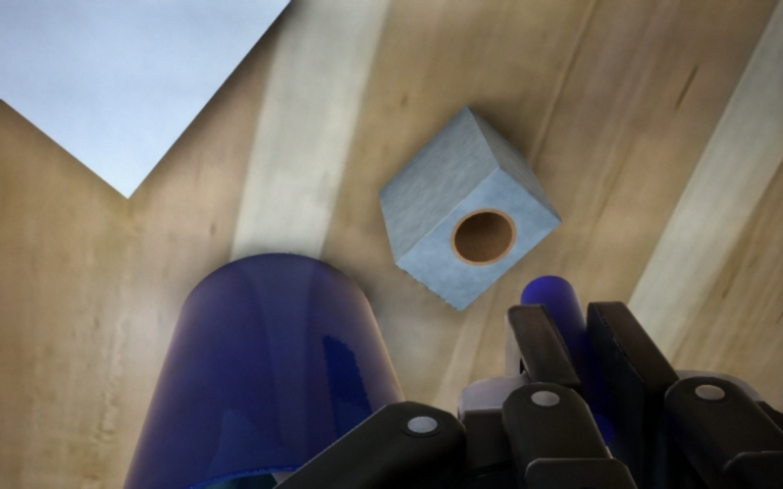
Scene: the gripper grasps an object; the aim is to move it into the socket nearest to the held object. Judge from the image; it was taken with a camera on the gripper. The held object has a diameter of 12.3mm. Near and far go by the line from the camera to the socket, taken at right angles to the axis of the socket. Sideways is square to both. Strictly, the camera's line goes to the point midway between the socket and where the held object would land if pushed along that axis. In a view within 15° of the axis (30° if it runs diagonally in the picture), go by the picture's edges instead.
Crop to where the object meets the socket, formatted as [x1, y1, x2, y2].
[410, 120, 670, 380]
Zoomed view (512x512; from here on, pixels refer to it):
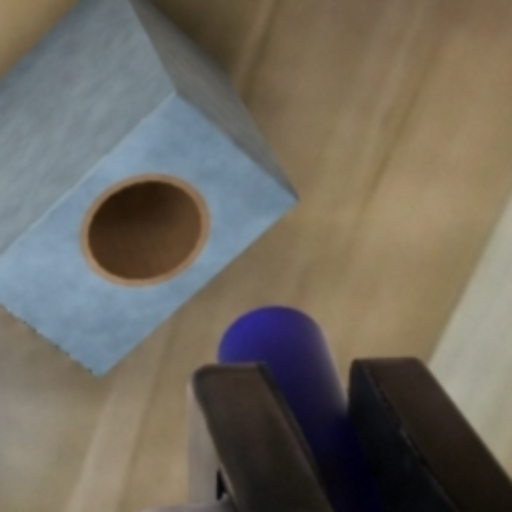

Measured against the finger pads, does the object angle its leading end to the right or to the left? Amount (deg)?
right, 2 degrees

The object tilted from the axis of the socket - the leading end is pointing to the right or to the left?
right

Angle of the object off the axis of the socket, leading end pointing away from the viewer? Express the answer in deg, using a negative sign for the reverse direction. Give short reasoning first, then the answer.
If it were straight, the object would be seen about 40° from end-on
It's seen about 31° from end-on
Its tail end leans 40 - 31 = 9° toward the viewer, so its leading end points away from the viewer
So: +9

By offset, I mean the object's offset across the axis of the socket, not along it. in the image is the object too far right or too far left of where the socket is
too far right

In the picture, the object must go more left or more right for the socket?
More left

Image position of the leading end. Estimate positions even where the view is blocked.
[271, 351]

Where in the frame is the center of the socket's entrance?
[144, 231]

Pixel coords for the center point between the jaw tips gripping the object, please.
[300, 444]

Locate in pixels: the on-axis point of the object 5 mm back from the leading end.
[278, 374]

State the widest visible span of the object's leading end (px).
112 px

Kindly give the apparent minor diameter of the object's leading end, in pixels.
94 px

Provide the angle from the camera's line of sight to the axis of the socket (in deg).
35 degrees

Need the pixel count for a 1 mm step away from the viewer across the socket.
6.4

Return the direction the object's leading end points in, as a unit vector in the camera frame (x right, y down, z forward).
[0.02, -0.44, 0.90]

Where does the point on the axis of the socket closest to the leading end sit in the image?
[205, 376]

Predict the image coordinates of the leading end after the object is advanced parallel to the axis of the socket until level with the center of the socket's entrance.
[202, 209]

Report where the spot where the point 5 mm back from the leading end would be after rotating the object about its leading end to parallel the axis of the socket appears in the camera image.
[284, 378]
